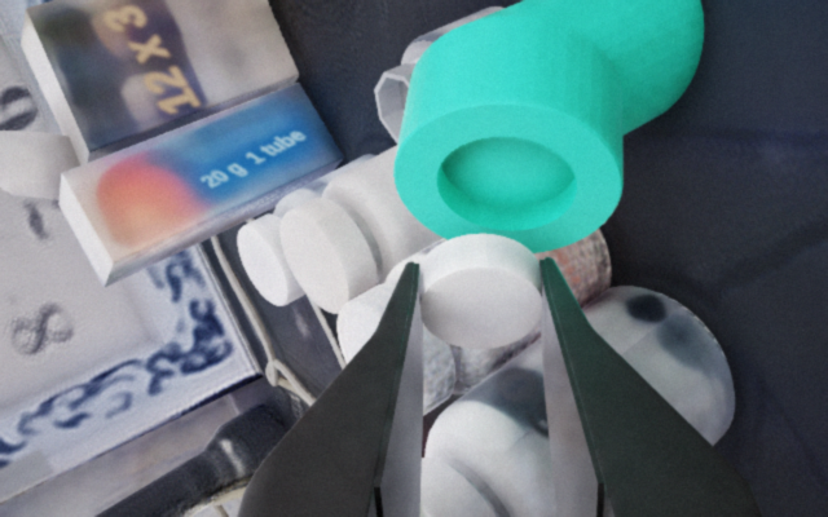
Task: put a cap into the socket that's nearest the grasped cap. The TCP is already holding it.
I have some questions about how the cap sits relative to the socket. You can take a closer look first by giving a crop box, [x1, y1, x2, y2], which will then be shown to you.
[340, 70, 670, 400]
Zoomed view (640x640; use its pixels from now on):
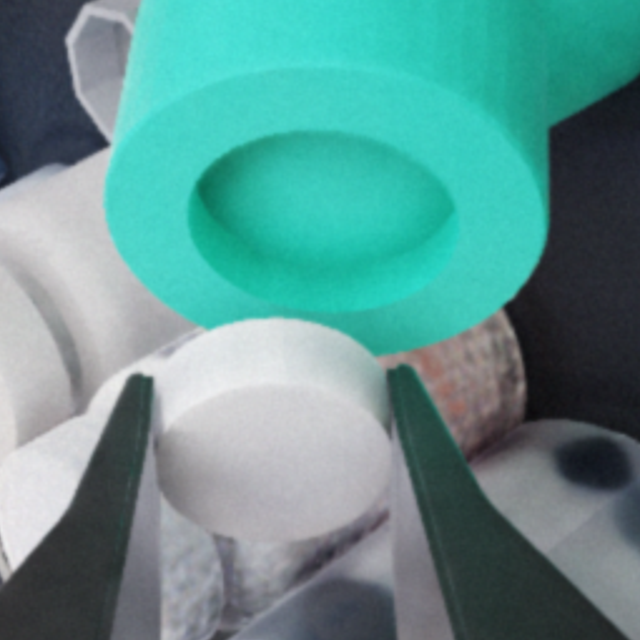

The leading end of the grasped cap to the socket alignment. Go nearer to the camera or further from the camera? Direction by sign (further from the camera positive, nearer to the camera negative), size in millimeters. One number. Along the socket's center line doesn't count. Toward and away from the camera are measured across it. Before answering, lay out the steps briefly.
Leading end at (269, 394), socket at (321, 226)
Gap along the axis ≈ 11.4 mm
Pushed straight in, it lands at (277, 315)
Its miss has a component of 92.9 px further from the camera
Scale that way ≈ 5.66 px/mm
Offset = 92.9 / 5.66 = 16.4 mm
Final answer: -16.4

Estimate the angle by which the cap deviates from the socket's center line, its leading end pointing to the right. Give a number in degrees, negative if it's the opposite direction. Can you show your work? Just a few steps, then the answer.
Leading end at (269, 394)
10 mm back along its center line: (272, 461)
If it were straight, that would be at (261, 467)
The difference has a component of 10.5 px to the right
At about 9.15 px/mm, that's 10.5 / 9.15 = 1.1 mm
Its tail end leans asin(1.1 / 10) = 6° that way, so its leading end points to the left
Final answer: -6

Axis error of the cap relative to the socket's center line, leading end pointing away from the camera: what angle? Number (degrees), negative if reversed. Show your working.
If it were straight, the cap would be seen about 54° from end-on
It's seen about 47° from end-on
Its tail end leans 54 - 47 = 7° nearer to the camera, so its leading end points further from the camera
Final answer: 7

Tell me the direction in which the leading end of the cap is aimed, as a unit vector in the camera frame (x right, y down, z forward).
[0.01, -0.72, 0.70]
